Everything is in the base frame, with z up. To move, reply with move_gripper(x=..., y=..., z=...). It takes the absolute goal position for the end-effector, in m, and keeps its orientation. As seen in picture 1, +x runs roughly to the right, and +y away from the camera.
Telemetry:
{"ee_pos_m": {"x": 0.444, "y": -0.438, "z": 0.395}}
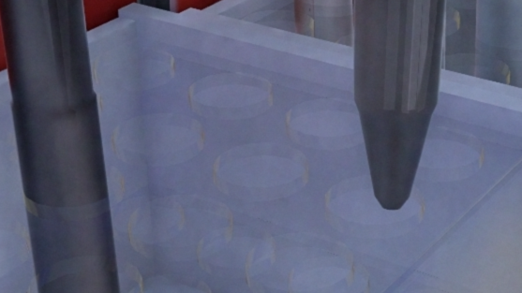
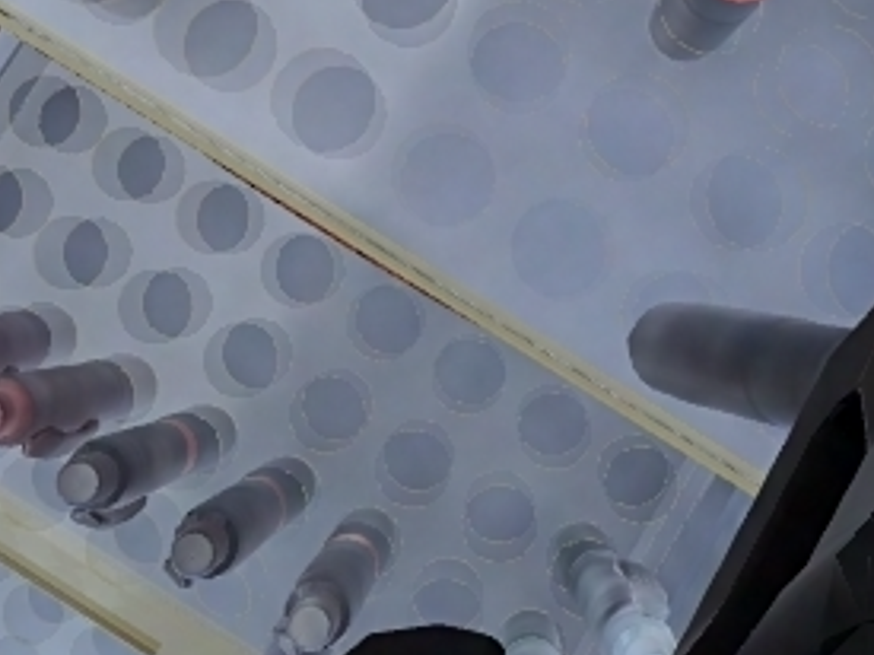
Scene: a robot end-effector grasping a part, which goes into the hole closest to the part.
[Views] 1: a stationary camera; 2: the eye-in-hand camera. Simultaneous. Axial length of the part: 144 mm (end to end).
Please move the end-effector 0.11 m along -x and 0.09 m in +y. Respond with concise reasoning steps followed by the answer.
Now at {"x": 0.444, "y": -0.438, "z": 0.395}
Move by {"x": -0.110, "y": 0.090, "z": 0.000}
x: 0.444 - 0.110 = 0.334
y: -0.438 + 0.090 = -0.348
z: 0.395 + 0.000 = 0.395
Answer: move_gripper(x=0.334, y=-0.348, z=0.395)
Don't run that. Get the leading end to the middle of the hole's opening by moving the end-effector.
move_gripper(x=0.443, y=-0.432, z=0.393)
